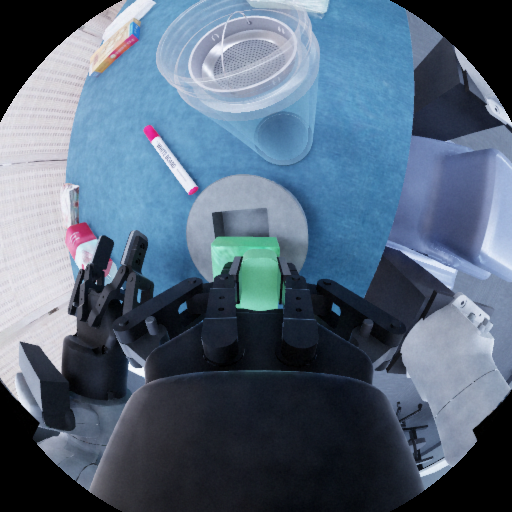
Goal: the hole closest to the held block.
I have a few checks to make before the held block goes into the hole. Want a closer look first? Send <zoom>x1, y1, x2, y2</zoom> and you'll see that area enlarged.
<zoom>160, 160, 320, 320</zoom>
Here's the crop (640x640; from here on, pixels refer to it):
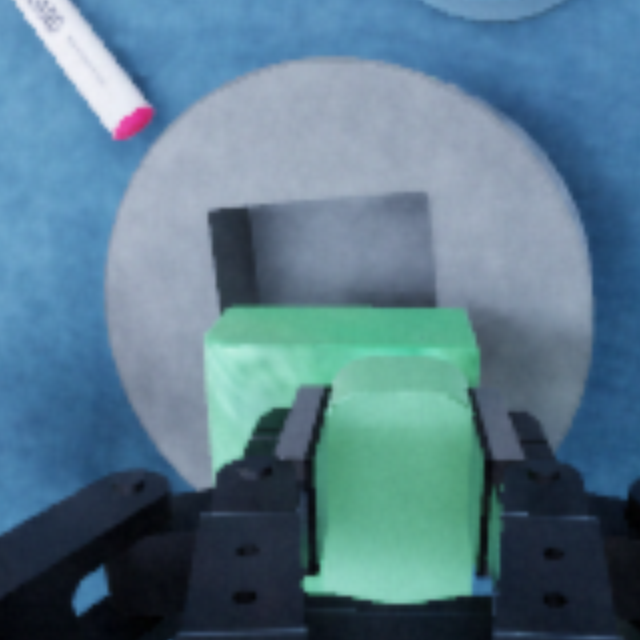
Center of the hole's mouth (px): [325, 323]
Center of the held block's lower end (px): [347, 427]
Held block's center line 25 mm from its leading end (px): [339, 467]
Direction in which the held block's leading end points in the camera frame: [0.02, -0.31, 0.95]
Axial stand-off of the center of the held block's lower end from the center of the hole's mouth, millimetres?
Unclear from this far: probably 5 to 27 mm. A closer look would settle it.
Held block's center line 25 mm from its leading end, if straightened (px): [316, 465]
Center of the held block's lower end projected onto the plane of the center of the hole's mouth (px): [359, 412]
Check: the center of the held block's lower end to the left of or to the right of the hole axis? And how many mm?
9.2 mm right
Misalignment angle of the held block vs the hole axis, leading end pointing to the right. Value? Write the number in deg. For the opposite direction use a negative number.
-13
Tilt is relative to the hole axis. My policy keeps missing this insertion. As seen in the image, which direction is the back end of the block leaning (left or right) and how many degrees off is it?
Right, 13 degrees
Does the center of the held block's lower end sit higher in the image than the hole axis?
No
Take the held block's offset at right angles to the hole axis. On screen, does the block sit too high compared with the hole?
No
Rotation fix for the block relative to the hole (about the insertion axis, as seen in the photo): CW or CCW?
CCW
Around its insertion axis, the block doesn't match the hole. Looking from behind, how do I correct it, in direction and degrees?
Counter-clockwise by 6°
